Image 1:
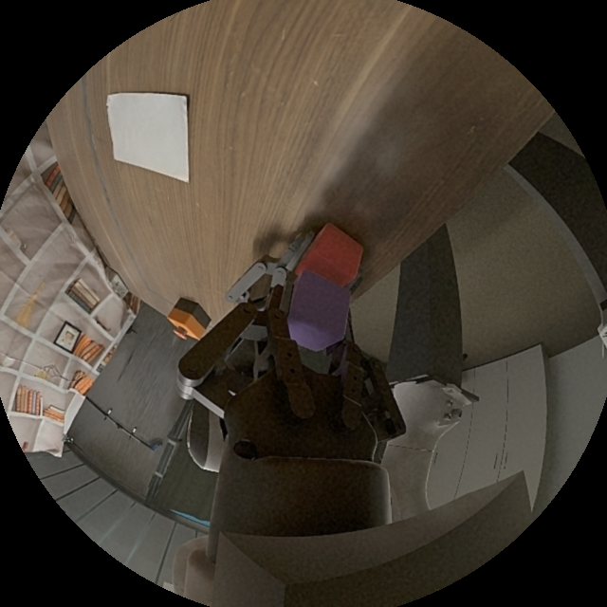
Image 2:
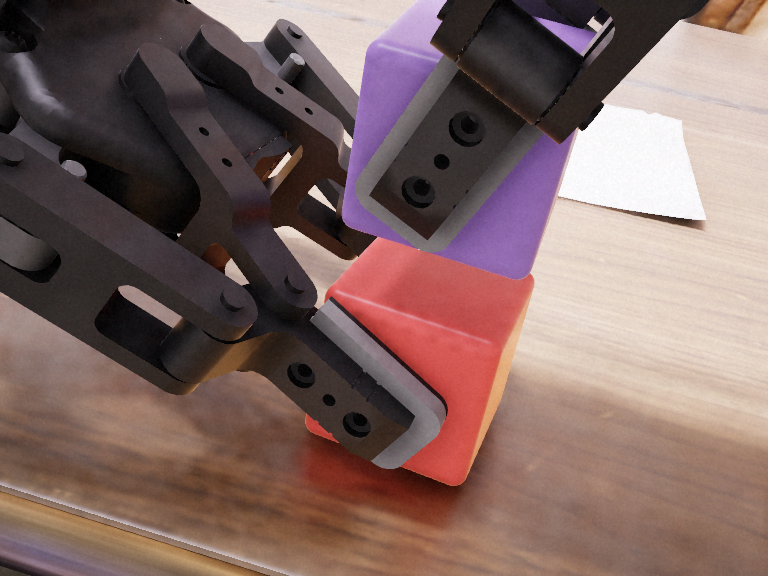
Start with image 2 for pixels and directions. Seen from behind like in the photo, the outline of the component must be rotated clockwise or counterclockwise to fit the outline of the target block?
clockwise
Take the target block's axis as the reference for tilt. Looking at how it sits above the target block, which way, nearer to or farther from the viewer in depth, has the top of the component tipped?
Toward the viewer
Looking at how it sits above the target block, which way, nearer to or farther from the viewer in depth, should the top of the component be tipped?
Away from the viewer
